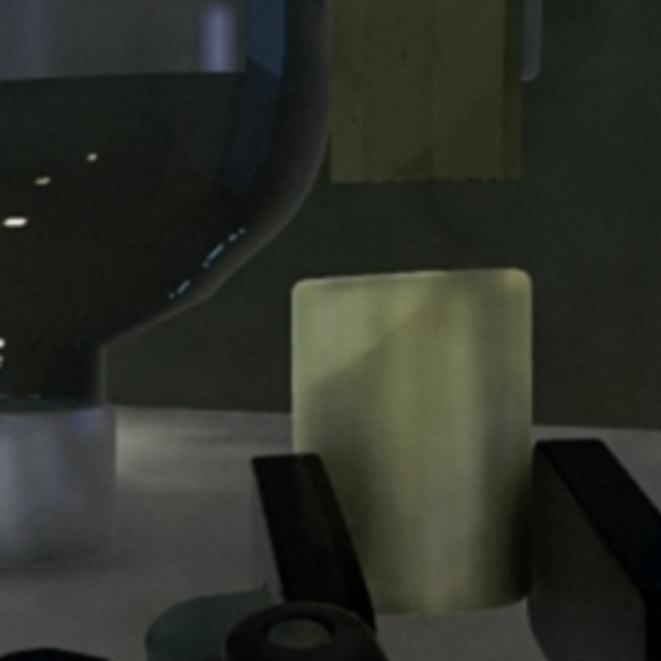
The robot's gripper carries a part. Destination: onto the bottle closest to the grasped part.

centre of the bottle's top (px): [425, 180]
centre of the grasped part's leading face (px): [408, 274]
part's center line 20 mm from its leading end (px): [415, 462]
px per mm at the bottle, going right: 9.1
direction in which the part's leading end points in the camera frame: [-0.05, -1.00, -0.04]
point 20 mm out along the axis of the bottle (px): [422, 357]
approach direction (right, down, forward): [-0.01, -0.99, -0.11]
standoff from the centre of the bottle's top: 10.0 mm
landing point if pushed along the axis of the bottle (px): [410, 179]
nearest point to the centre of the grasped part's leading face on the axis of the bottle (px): [423, 269]
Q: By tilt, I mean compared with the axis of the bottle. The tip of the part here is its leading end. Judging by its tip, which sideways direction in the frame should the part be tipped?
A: Right
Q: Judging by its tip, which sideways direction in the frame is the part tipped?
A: Left
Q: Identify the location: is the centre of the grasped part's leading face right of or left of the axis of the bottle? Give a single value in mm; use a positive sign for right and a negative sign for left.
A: -1.6
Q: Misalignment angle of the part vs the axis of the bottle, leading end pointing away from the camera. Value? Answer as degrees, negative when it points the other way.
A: 4
